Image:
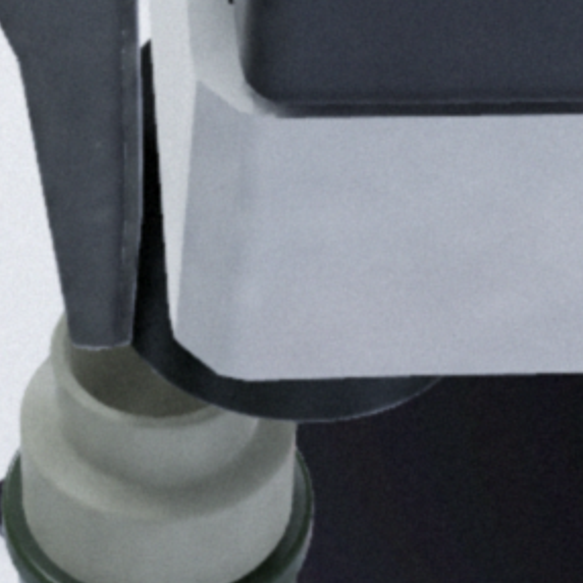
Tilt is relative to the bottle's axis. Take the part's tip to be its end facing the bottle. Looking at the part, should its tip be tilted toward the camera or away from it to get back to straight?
away
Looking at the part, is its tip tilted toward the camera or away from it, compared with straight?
toward
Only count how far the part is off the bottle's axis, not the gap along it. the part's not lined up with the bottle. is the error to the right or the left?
to the right
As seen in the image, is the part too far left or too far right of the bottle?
Too far right
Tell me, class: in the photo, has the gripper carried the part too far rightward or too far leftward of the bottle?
It has carried it too far rightward.
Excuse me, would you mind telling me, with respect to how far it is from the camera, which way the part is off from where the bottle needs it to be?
Too near the camera
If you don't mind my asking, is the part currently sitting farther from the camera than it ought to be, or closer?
closer
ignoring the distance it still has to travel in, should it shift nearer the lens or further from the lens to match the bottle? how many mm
further from the lens, 2.2 mm
